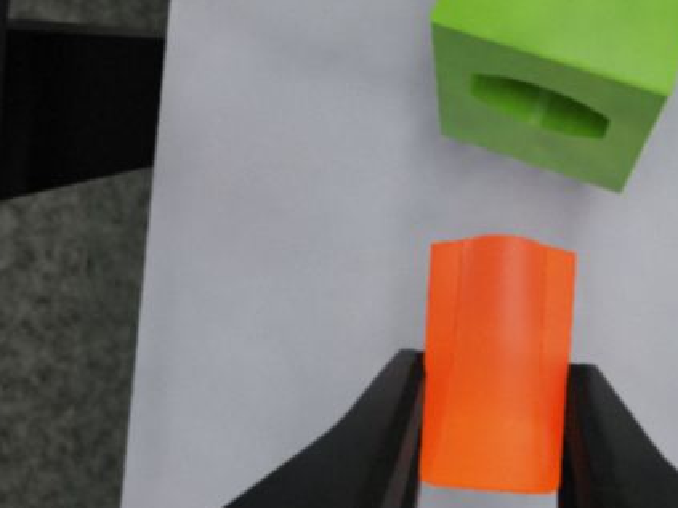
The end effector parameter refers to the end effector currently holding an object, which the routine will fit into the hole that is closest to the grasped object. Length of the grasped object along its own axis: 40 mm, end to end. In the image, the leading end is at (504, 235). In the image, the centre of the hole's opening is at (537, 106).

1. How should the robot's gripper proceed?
Tilt the object's tail end 16.1° to the left and 15.3° nearer to the camera, pivoting on its leading end. Move the object 2.1 mm to the left and 3.0 mm further from the camera. Then guide it straight in.
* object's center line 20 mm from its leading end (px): (496, 356)
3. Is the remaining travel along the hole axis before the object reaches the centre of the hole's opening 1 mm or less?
no
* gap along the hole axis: 25.4 mm
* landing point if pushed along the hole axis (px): (551, 104)
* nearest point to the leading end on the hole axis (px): (491, 235)
